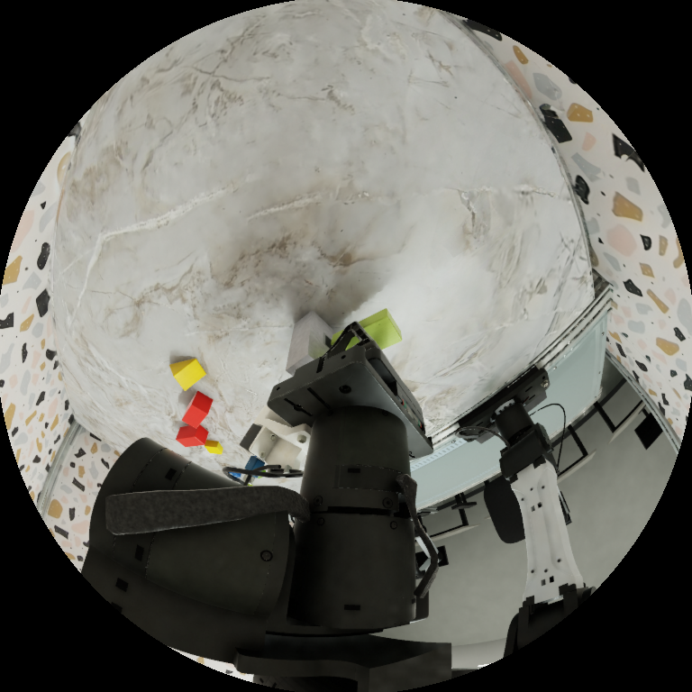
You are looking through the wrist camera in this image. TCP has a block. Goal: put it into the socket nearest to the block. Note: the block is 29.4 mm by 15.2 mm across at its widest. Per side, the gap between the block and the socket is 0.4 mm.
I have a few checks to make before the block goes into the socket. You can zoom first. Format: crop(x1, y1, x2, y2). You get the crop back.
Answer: crop(320, 270, 450, 400)
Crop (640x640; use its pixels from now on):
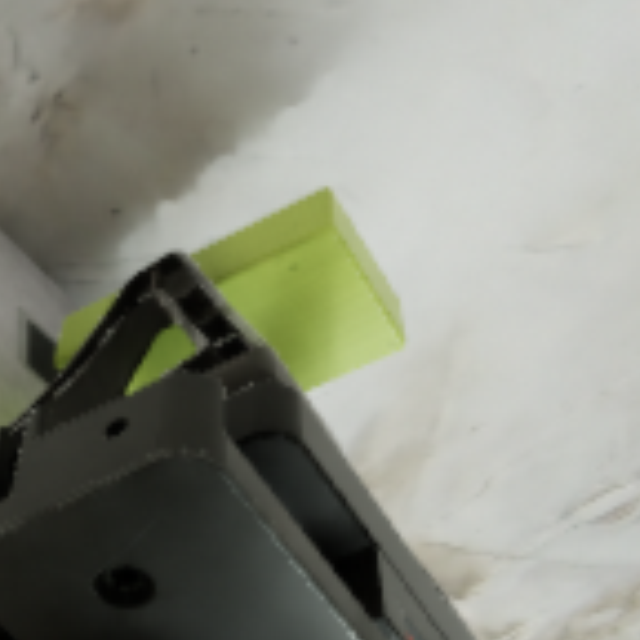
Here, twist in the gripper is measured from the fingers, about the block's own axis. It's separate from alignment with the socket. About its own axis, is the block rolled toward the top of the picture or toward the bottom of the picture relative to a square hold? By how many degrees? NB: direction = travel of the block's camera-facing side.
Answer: 0°
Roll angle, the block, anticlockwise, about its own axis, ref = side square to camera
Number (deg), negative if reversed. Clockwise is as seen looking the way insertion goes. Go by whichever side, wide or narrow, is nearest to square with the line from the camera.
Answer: 31
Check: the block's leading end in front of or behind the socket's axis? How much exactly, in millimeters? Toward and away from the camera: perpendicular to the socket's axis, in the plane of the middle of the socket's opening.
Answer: Hard to tell from this view: probably between 11.0 mm in front and 0.0 mm. A closer look or another angle would help.
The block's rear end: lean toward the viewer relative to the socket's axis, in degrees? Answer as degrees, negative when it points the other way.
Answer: 5
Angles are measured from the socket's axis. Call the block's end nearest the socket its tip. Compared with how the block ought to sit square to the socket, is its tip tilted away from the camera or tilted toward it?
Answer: Away from the camera
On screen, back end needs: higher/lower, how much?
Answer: Higher, 8°
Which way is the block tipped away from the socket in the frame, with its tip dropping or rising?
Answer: rising
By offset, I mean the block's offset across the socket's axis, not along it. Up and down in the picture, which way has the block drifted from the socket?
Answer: Down
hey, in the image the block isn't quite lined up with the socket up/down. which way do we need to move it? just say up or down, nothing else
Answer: up
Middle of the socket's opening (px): x=78, y=387
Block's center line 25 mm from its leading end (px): x=210, y=340
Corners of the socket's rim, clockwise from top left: x=27, y=317, x=123, y=407, x=128, y=456, x=27, y=365
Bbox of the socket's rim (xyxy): [27, 317, 128, 456]
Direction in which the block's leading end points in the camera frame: [-0.83, 0.39, 0.40]
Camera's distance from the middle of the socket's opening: 23.6 cm
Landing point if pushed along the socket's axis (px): x=80, y=405
